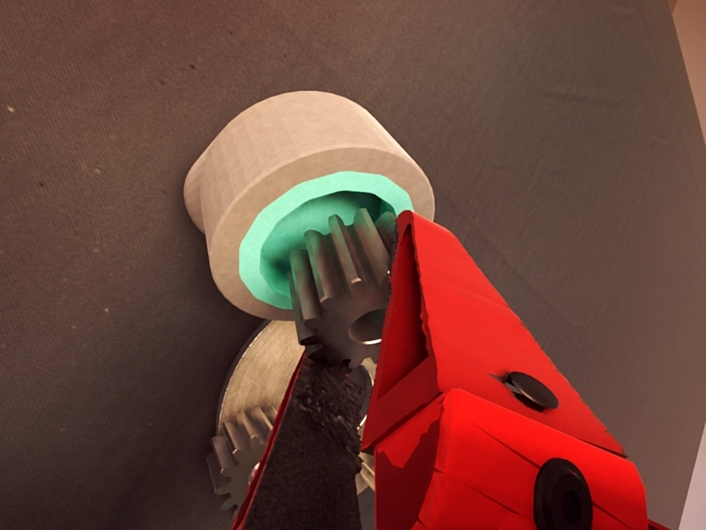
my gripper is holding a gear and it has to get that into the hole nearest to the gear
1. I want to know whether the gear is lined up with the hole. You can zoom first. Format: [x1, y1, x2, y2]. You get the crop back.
[160, 90, 450, 380]
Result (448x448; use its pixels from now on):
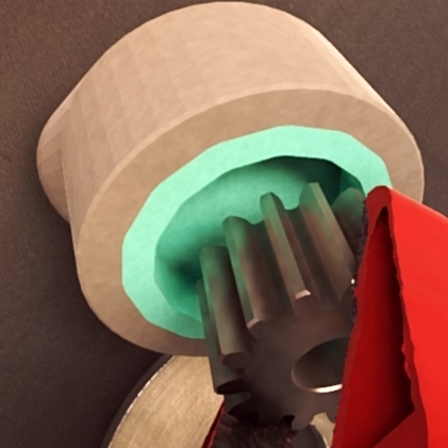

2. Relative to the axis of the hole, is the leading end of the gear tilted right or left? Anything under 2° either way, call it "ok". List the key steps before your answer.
Leading end at [298, 266]
20 mm back along its center line: [326, 342]
If it were straight, that would be at [338, 343]
The difference has a component of 10.1 px left
At about 5.46 px/mm, that's 10.1 / 5.46 = 1.8 mm
Its tail end leans asin(1.8 / 20) = 5° that way, so its leading end points right
Answer: right

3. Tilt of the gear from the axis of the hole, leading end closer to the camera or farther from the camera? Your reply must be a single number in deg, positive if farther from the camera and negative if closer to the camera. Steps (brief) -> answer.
Leading end at [298, 266]
20 mm back along its center line: [326, 342]
If it were straight, that would be at [338, 343]
The difference has a component of 5.2 px closer to the camera
At about 2.65 px/mm, that's 5.2 / 2.65 = 2.0 mm
Its tail end leans asin(2.0 / 20) = 6° that way, so its leading end points farther from the camera
Answer: +6

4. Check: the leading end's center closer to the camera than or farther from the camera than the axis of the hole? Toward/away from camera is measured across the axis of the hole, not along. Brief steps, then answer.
Leading end at [298, 266], hole at [268, 251]
Gap along the axis ≈ 6.5 mm
Pushed straight in, it lands at [287, 245]
Its miss has a component of 3.8 px farther from the camera
Scale that way ≈ 3.04 px/mm
Offset = 3.8 / 3.04 = 1.2 mm
Answer: farther

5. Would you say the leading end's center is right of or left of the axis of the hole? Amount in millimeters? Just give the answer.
right, 4.3 mm
